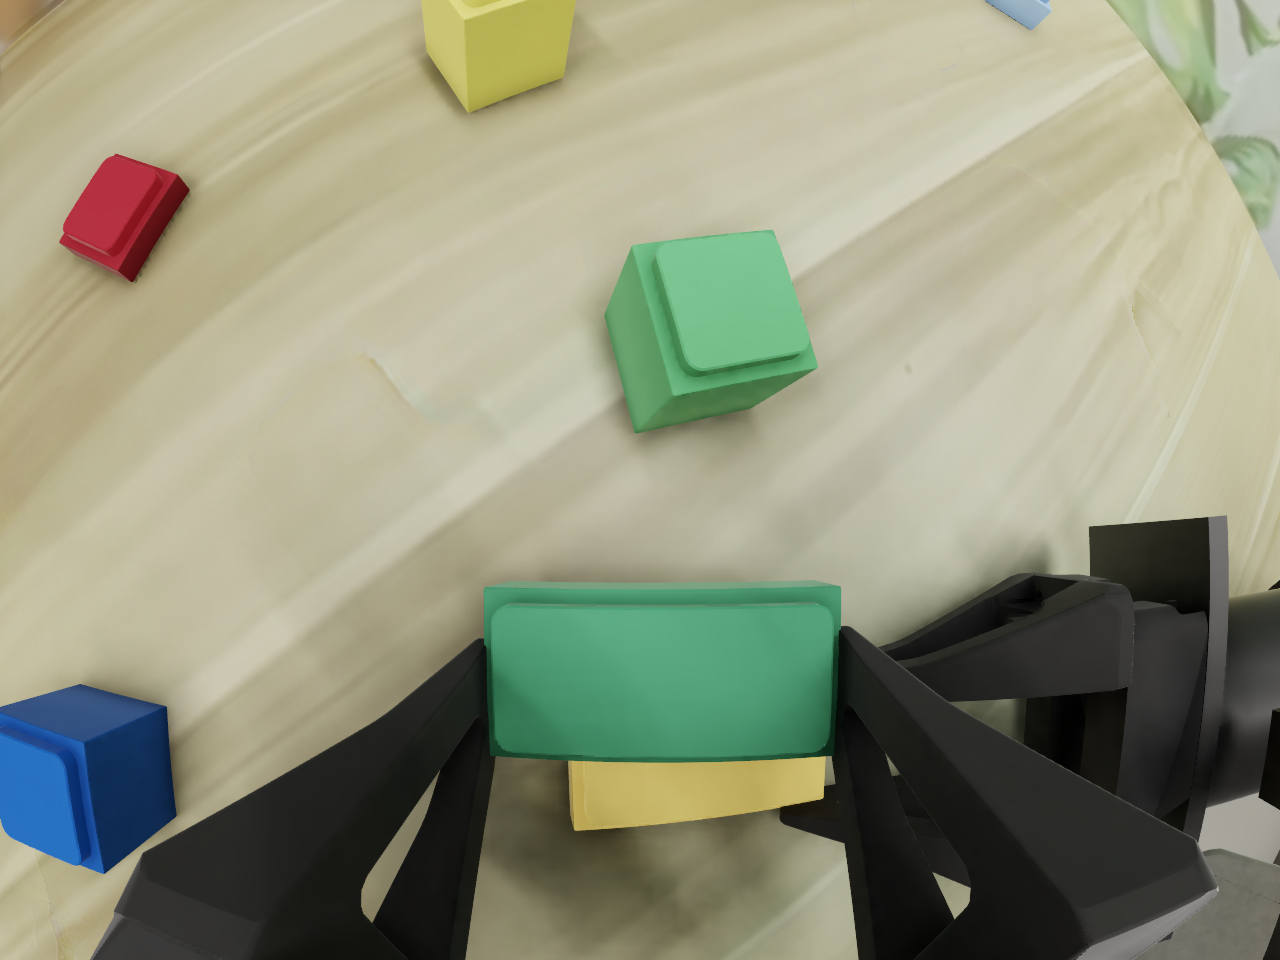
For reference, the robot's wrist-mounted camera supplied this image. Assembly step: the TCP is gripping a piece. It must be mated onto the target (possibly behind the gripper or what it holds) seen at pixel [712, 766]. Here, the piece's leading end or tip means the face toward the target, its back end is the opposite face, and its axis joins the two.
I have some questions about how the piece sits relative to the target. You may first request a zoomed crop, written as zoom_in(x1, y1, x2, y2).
zoom_in(310, 210, 1000, 900)
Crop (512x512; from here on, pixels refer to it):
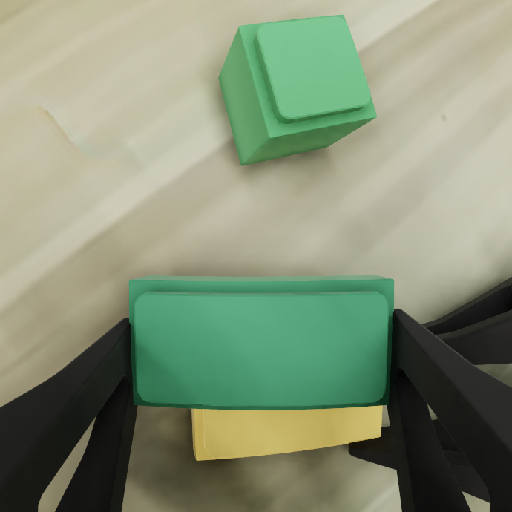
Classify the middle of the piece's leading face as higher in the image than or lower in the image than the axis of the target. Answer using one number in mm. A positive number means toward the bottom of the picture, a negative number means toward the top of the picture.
-27.8
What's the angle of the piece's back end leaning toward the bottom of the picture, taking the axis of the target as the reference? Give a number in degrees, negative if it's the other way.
1
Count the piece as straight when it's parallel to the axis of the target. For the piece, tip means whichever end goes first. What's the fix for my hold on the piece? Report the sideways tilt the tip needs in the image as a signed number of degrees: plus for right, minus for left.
-13°
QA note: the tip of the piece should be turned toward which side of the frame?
Left
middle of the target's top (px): (299,412)
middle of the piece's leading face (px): (261,333)
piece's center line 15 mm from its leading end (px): (261,344)
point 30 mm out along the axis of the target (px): (335,449)
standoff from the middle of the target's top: 8.4 mm
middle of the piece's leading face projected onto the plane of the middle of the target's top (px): (254,328)
